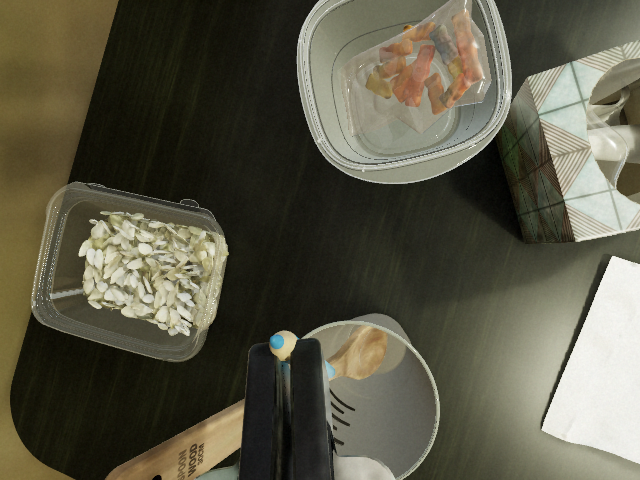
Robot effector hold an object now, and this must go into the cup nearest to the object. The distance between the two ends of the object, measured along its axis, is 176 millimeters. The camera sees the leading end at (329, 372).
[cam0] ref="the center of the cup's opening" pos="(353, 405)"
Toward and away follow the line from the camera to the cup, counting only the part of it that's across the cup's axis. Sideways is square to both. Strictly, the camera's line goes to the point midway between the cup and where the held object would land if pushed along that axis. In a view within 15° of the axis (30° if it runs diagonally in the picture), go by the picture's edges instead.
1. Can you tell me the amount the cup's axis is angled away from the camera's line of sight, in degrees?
21
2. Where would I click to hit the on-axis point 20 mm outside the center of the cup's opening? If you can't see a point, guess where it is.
(349, 418)
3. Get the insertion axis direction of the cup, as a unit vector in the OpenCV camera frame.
[0.20, 0.02, 0.98]
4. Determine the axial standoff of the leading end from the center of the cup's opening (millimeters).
4.3
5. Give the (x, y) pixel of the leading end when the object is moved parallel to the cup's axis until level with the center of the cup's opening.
(330, 370)
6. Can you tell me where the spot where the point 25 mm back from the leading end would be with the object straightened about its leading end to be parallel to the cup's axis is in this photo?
(320, 384)
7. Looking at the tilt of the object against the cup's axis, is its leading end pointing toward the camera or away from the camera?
away
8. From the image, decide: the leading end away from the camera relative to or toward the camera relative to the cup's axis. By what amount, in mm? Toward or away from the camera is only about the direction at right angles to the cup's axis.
12.1 mm toward
